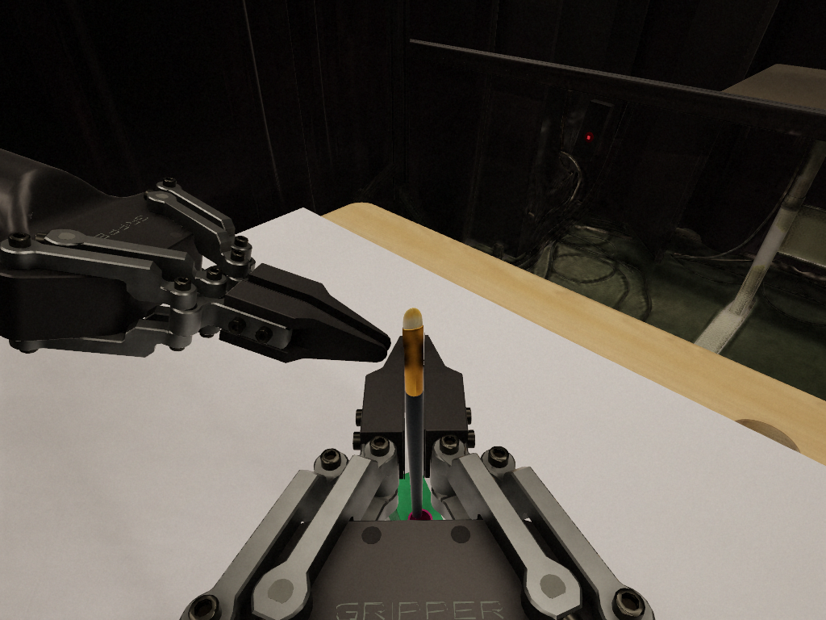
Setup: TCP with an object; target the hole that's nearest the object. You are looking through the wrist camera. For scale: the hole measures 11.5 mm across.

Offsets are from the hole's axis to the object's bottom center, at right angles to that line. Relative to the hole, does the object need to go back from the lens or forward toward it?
Forward toward the lens, 2.4 mm.
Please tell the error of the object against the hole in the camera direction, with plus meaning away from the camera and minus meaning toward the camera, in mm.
+2.4 mm
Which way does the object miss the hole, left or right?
left
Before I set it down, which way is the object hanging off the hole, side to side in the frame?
Left
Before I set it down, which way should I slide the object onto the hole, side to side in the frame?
Right
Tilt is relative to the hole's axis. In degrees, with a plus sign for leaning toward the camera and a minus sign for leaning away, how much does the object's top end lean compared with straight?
+5°
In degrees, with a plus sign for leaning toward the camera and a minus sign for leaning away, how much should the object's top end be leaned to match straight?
-5°
